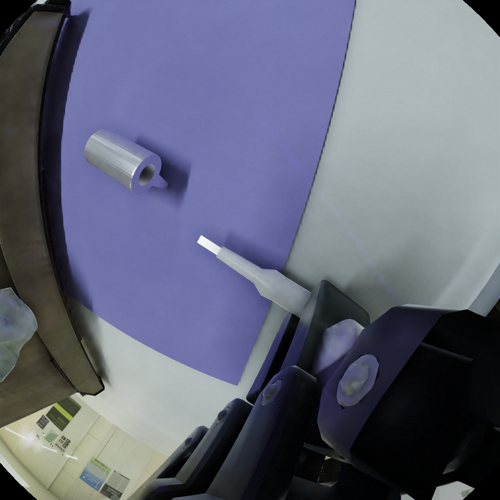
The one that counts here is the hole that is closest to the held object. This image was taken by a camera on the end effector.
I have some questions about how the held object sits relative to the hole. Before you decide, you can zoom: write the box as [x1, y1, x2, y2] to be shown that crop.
[120, 110, 320, 310]
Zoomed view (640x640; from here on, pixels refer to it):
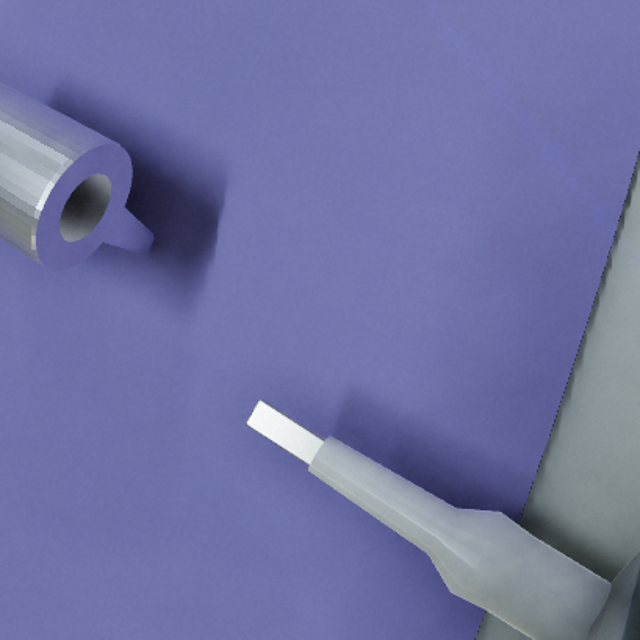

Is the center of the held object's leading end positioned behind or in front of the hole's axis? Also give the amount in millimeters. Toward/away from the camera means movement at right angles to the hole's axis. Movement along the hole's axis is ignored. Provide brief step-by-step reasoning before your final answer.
Leading end at (253, 410), hole at (86, 208)
Gap along the axis ≈ 25.2 mm
Pushed straight in, it lands at (67, 289)
Its miss has a component of 27.6 px away from the viewer
Scale that way ≈ 4.8 px/mm
Offset = 27.6 / 4.8 = 5.8 mm
So: 5.8 mm behind

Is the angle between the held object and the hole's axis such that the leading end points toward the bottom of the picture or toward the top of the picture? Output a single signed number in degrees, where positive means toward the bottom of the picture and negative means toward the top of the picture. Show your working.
Leading end at (253, 410)
30 mm back along its center line: (512, 574)
If it were straight, that would be at (512, 572)
The difference has a component of 2.2 px toward the bottom of the picture
At about 10.19 px/mm, that's 2.2 / 10.19 = 0.2 mm
Its rear end leans asin(0.2 / 30) = 0° that way
So: 0

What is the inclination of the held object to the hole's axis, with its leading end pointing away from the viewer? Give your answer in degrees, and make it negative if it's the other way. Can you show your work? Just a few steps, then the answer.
If it were straight, the held object would be seen about 77° from end-on
It's seen about 76° from end-on
Its rear end leans 77 - 76 = 1° toward the viewer, so its leading end points away from the viewer
So: 1
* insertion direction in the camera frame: [-0.85, -0.53, 0.01]
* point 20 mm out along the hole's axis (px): (241, 302)
